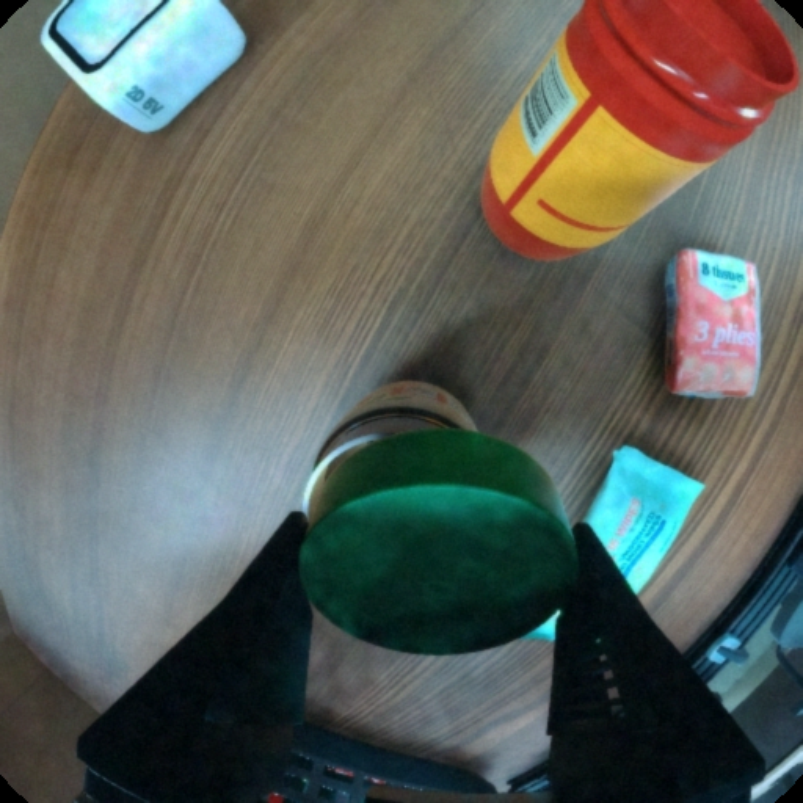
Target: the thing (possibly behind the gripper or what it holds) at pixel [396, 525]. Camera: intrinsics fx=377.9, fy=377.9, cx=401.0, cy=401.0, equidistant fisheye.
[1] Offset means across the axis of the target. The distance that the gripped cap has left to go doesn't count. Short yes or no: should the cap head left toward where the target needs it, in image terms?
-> Yes

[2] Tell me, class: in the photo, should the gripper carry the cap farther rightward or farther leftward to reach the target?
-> It should carry it farther leftward.

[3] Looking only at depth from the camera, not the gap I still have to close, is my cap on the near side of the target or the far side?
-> It's on the near side.

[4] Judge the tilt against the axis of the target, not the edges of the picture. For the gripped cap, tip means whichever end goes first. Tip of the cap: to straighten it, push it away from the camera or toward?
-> Away

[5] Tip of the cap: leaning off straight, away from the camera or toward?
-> Toward

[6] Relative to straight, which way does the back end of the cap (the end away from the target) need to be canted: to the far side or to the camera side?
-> Camera side
